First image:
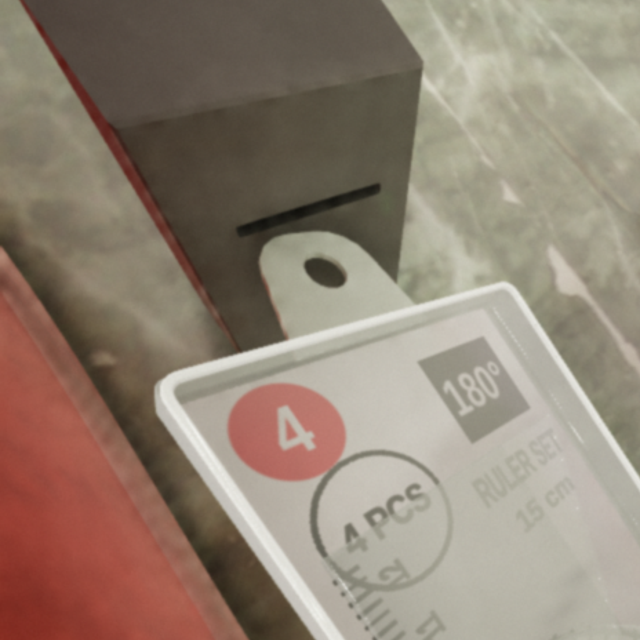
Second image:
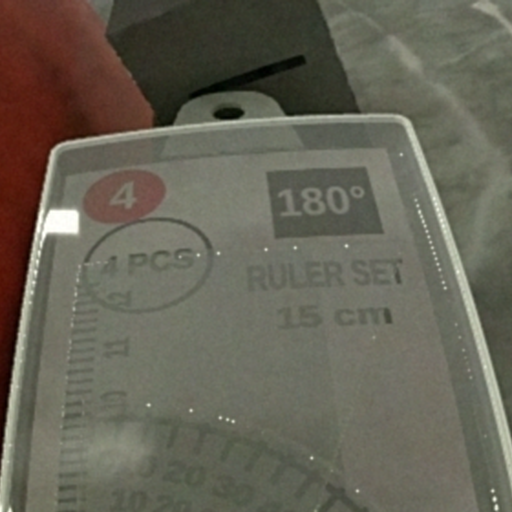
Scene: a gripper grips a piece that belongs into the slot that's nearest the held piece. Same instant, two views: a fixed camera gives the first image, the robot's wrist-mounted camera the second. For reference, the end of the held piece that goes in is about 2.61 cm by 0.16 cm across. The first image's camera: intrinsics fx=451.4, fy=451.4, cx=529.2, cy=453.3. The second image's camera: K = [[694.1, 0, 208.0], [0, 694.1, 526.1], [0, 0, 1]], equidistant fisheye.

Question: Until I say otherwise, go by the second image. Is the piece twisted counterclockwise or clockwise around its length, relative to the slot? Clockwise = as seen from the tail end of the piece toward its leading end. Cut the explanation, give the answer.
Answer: clockwise

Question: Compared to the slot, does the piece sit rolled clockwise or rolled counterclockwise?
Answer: clockwise

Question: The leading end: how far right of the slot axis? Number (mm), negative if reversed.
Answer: -4

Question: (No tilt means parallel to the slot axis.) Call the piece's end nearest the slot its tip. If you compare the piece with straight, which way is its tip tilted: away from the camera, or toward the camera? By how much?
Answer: Toward the camera, 2 degrees

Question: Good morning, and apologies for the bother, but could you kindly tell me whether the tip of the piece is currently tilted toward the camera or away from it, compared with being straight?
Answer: Toward

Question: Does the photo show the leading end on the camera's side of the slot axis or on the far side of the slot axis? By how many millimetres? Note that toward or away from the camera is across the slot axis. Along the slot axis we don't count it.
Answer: far side, 2 mm

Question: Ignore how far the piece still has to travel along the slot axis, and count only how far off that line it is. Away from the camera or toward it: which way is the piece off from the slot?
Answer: away

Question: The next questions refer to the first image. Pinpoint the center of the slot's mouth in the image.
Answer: (313, 208)

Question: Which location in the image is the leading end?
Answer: (300, 234)

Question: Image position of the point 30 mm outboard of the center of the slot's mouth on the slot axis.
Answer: (406, 344)

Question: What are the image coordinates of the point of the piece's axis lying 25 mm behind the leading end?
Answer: (378, 352)

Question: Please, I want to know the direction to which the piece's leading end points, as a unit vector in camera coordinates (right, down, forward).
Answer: [-0.55, -0.84, -0.03]

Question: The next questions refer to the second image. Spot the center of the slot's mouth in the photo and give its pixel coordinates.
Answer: (246, 78)

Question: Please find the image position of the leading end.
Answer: (227, 94)

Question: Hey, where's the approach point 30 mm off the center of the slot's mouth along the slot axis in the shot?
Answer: (253, 152)

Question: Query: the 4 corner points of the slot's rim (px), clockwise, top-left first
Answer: (186, 94), (303, 53), (307, 63), (191, 103)

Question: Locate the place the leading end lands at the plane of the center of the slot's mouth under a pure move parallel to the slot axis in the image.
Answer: (227, 86)

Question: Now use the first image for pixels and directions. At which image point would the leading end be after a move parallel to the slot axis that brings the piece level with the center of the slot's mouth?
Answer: (289, 218)

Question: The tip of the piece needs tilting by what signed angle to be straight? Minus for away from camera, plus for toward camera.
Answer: -2°

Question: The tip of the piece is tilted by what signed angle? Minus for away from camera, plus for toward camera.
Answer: +2°

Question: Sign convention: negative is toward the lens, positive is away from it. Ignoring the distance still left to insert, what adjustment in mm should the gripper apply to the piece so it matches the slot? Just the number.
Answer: 1
